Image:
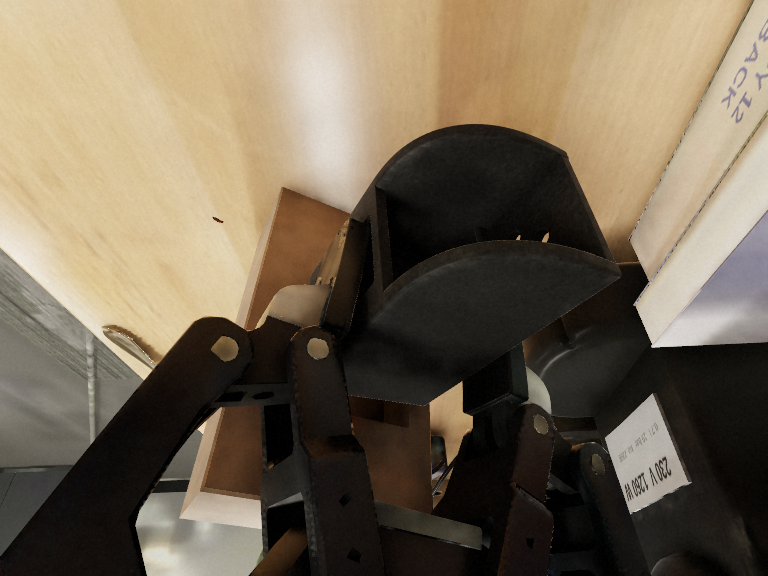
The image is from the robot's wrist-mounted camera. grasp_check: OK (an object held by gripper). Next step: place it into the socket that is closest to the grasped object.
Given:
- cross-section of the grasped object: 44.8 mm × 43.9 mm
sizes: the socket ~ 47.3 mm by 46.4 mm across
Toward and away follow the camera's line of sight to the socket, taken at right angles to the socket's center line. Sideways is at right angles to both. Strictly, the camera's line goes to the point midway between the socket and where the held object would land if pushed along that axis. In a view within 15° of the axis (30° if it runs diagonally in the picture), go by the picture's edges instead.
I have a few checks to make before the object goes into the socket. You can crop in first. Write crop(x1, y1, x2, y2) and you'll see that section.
crop(210, 90, 620, 500)
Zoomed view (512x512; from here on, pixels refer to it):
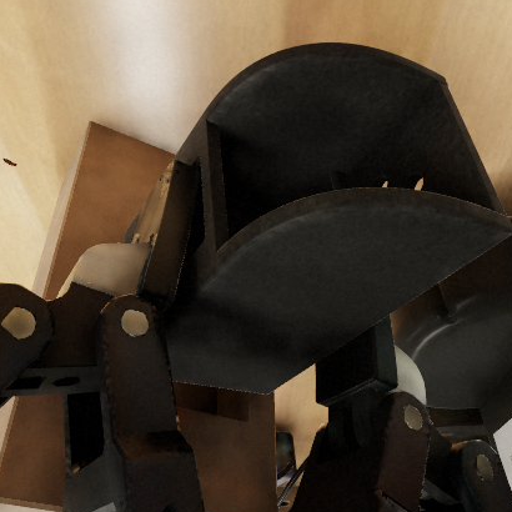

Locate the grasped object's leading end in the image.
[195, 311]

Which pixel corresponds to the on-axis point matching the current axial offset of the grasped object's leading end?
[191, 316]

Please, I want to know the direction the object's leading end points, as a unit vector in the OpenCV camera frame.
[-0.48, 0.53, 0.70]

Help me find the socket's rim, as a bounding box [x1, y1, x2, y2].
[89, 241, 248, 423]

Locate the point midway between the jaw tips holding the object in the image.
[262, 221]

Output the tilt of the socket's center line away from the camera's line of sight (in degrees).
37 degrees

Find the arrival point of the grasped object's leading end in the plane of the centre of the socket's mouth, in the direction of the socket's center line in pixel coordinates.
[183, 324]

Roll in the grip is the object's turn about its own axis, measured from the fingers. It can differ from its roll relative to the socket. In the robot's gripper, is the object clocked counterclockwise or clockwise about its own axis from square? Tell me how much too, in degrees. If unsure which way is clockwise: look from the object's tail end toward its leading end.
Counterclockwise, 9 degrees

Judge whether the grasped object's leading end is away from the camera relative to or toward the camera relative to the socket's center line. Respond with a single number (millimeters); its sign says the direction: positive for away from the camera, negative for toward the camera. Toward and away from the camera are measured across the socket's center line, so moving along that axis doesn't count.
2.0

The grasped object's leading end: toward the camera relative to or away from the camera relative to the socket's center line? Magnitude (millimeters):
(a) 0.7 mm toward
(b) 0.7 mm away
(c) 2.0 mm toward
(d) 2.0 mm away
d

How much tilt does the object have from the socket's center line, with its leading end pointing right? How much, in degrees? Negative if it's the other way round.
-1

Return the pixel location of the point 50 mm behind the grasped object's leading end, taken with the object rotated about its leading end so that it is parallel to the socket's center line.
[291, 208]

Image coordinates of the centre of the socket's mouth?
[179, 329]

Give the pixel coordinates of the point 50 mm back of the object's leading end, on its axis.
[295, 209]

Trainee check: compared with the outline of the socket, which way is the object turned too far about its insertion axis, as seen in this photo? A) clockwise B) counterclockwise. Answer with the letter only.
B
